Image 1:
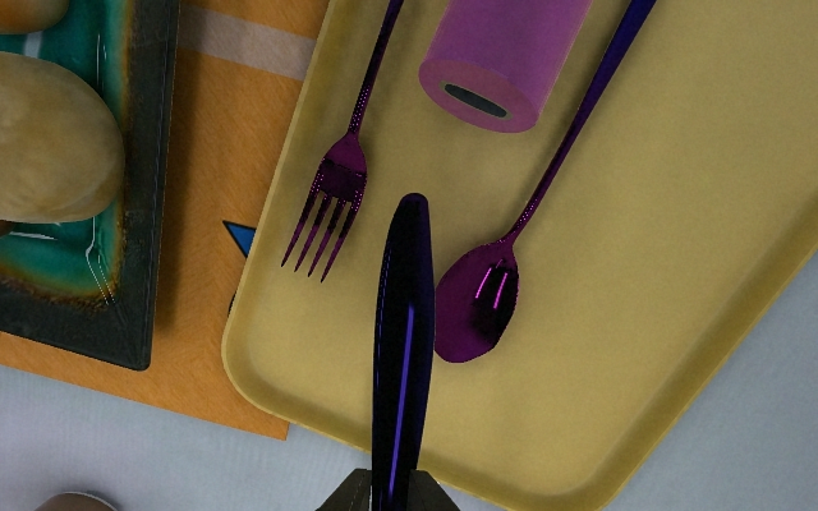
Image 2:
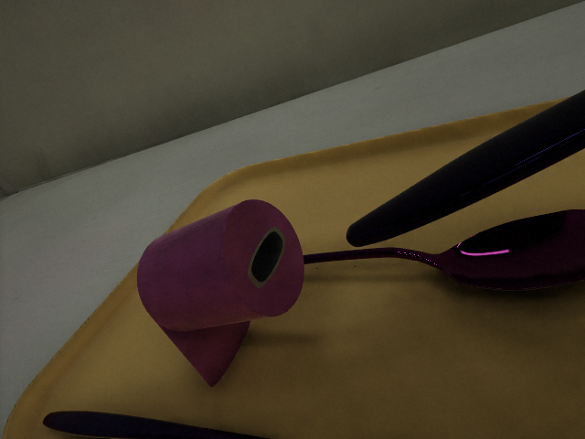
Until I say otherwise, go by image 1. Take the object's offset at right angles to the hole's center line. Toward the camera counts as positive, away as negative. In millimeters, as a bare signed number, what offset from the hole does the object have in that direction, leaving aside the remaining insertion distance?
1.4
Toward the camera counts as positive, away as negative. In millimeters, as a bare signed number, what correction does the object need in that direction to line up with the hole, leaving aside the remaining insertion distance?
-1.4
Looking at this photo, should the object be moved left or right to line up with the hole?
It should be moved right.
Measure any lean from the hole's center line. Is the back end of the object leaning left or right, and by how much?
Right, 20°
